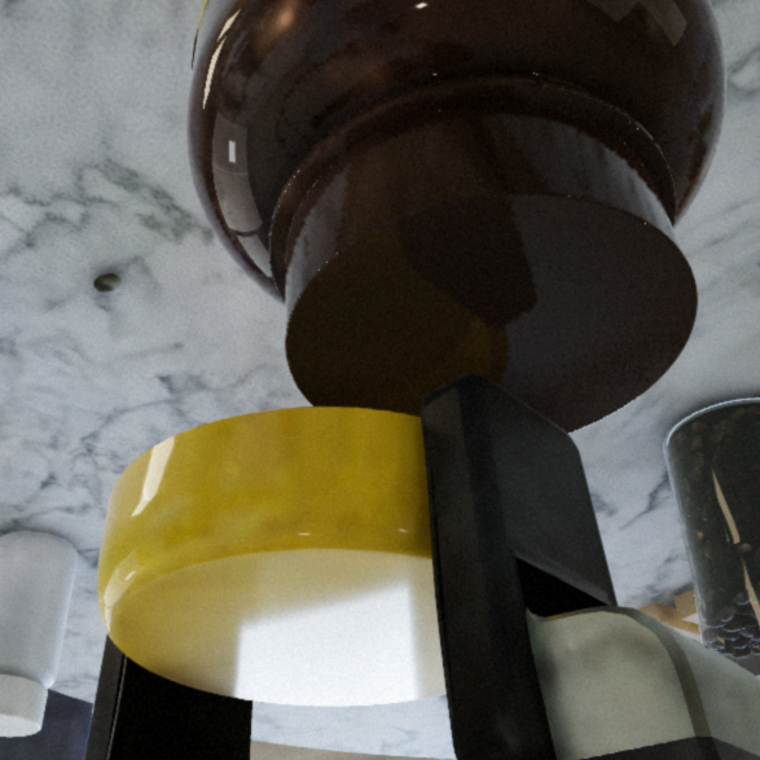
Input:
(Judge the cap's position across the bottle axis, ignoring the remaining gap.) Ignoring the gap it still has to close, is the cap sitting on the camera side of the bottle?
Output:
No
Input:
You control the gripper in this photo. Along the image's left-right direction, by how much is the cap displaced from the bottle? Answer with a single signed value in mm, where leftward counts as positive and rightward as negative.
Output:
+22 mm
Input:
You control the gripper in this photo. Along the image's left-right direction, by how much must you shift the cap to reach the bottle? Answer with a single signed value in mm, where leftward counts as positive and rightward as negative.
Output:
-22 mm
